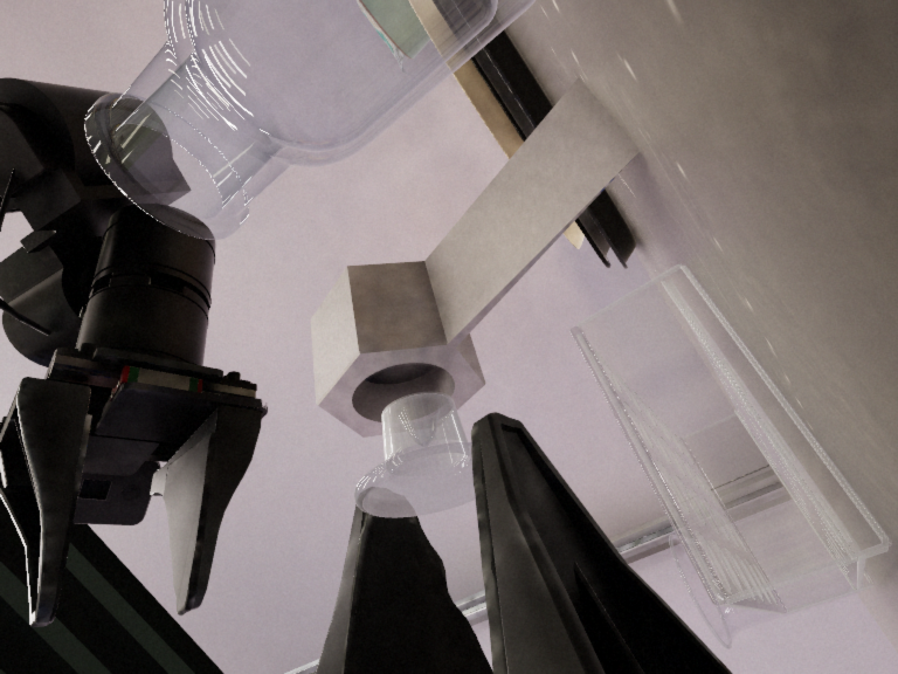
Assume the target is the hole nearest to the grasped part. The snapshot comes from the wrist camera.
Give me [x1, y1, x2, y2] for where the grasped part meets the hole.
[330, 330, 530, 530]
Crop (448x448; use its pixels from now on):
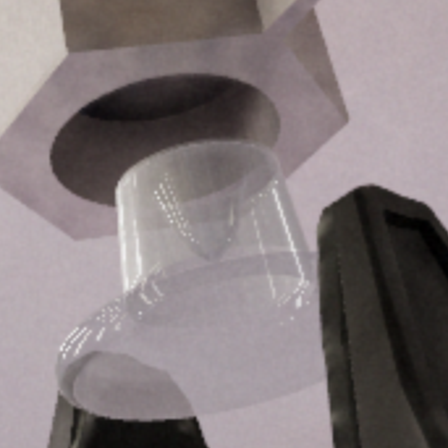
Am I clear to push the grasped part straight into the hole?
No. Swing the grasped part's tail end 5° towards the camera, pivoting on its leading end. Shift the grasped part 3 mm left and 4 mm towards the camera. Then push it straight in.
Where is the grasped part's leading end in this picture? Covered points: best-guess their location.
(198, 180)
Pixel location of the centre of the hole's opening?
(167, 145)
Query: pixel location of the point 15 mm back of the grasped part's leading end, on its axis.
(222, 296)
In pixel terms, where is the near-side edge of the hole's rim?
(152, 77)
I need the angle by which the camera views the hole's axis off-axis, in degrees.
57°
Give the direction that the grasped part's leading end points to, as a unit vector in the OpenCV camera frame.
[-0.22, -0.80, 0.55]
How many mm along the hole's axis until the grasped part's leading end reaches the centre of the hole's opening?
3 mm
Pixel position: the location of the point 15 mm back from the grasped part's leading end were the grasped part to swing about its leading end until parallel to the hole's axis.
(221, 292)
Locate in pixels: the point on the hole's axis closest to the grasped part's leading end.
(171, 167)
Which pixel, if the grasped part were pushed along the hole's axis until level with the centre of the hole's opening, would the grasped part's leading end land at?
(193, 159)
